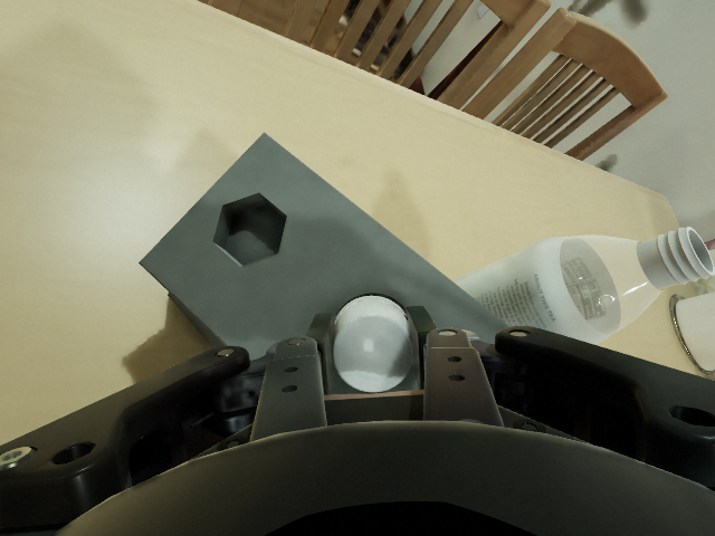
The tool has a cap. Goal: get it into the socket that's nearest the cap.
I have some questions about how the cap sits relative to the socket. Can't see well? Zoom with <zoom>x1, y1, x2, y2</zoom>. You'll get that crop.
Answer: <zoom>280, 250, 440, 410</zoom>
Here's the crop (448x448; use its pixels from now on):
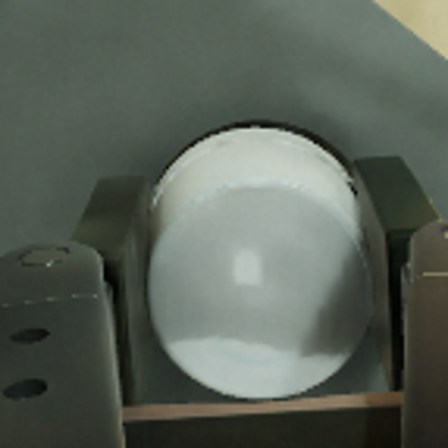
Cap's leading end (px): (256, 236)
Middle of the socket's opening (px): (259, 238)
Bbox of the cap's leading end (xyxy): [145, 127, 367, 342]
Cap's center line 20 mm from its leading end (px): (259, 282)
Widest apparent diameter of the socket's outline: 242 px
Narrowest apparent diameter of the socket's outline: 236 px
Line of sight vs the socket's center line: 1.6°
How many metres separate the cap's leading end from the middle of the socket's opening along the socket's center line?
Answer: Unclear when looking along the axis: probably 0.0000 to 0.0130 m. A look from the side would settle it.
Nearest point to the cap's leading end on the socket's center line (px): (259, 237)
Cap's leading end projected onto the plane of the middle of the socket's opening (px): (256, 237)
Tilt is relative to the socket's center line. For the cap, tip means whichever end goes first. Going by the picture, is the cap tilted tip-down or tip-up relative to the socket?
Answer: tip-up
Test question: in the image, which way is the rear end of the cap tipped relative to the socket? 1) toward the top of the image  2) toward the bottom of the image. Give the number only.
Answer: 2
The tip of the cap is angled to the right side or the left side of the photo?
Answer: It is angled to the left side.
